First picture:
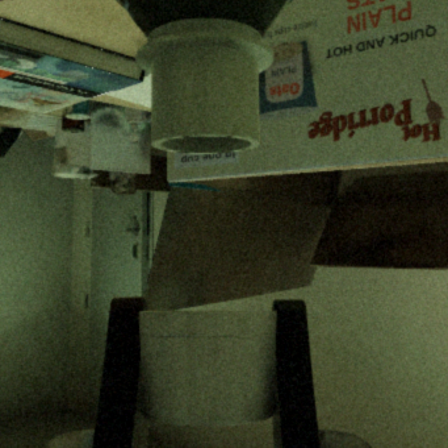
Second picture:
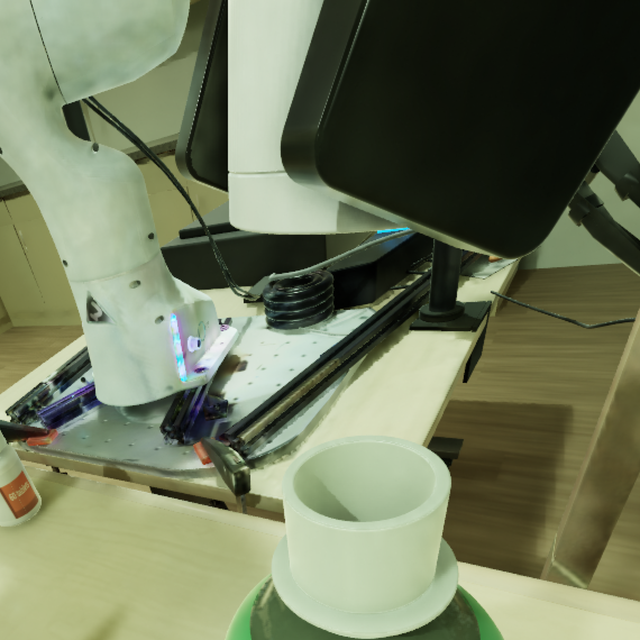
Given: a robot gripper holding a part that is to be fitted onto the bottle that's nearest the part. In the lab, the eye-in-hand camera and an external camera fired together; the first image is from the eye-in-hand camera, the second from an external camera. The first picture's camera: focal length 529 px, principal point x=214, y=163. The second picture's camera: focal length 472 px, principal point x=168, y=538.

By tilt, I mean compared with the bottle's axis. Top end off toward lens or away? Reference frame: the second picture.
away
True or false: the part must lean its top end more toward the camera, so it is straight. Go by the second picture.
True
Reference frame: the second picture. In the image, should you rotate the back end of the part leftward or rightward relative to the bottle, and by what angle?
Leftward, 6°
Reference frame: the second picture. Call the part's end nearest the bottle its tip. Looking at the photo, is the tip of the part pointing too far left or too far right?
It's pointing too far left.
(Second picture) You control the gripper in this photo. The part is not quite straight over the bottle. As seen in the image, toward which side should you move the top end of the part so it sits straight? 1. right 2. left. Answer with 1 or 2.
2
